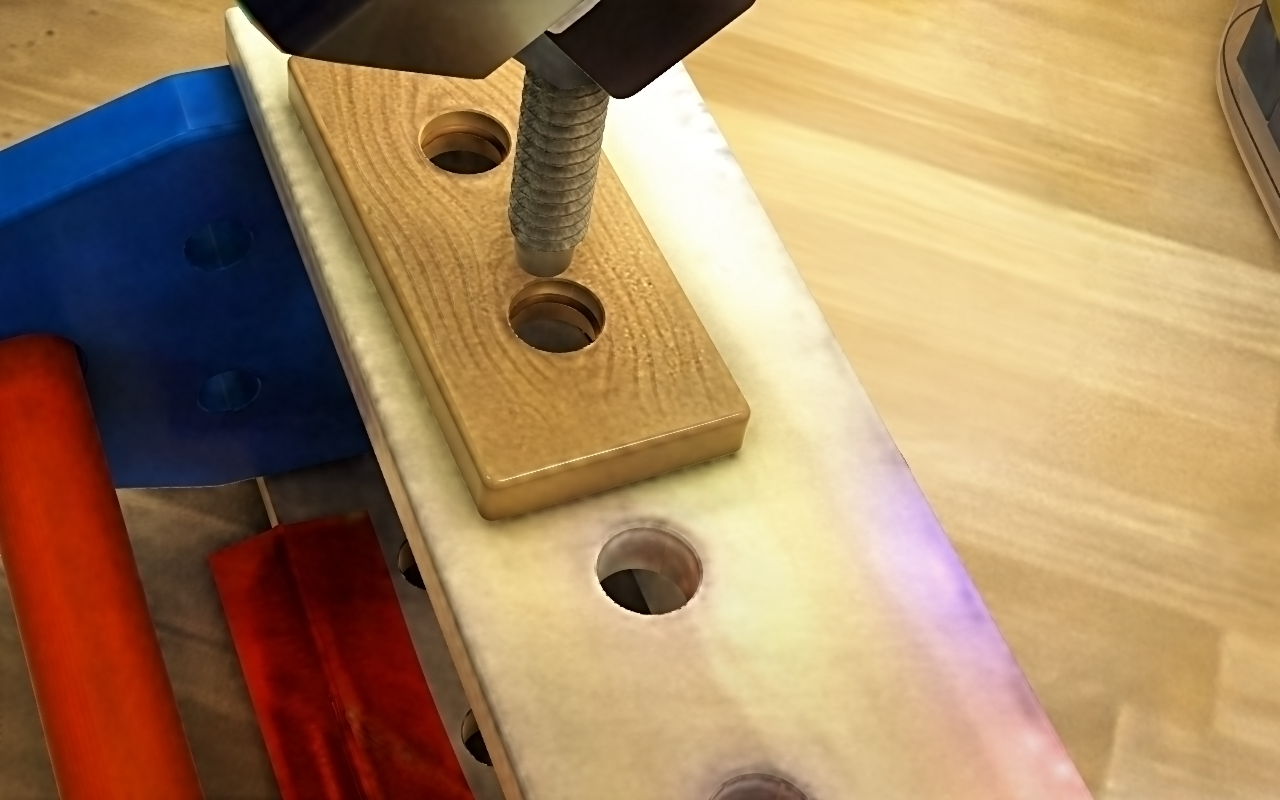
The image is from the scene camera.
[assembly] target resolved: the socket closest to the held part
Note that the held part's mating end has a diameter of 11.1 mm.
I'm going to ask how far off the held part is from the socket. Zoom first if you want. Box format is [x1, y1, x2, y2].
[330, 0, 760, 430]
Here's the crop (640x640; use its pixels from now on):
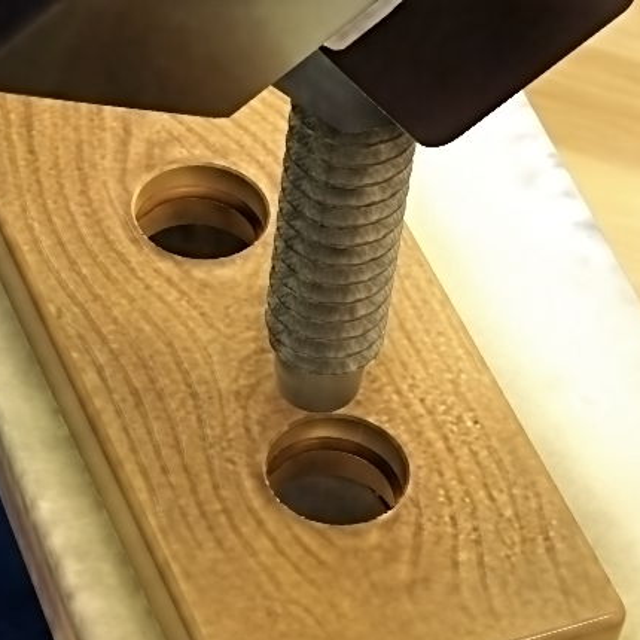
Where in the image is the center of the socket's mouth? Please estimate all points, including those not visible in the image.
(336, 468)
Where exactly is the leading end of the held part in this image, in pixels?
(316, 383)
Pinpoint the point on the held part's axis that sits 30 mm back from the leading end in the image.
(349, 155)
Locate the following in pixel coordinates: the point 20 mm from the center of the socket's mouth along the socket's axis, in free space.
(355, 324)
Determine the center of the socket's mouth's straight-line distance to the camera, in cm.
29.3 cm
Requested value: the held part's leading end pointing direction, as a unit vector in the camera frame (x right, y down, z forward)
[-0.13, 0.61, 0.78]
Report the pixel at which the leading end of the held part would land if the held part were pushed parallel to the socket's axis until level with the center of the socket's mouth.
(312, 421)
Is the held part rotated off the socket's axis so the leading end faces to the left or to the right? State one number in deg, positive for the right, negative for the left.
-1
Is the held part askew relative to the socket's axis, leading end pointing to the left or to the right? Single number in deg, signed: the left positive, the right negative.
+1
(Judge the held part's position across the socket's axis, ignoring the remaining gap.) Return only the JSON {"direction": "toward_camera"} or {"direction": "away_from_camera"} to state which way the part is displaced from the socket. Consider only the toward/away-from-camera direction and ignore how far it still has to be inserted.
{"direction": "away_from_camera"}
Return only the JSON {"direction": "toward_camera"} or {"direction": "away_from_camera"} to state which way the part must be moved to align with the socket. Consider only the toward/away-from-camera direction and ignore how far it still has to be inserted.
{"direction": "toward_camera"}
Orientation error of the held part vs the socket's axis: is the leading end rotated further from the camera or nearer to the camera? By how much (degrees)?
0 degrees
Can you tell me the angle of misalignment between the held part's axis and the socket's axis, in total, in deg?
1 degree
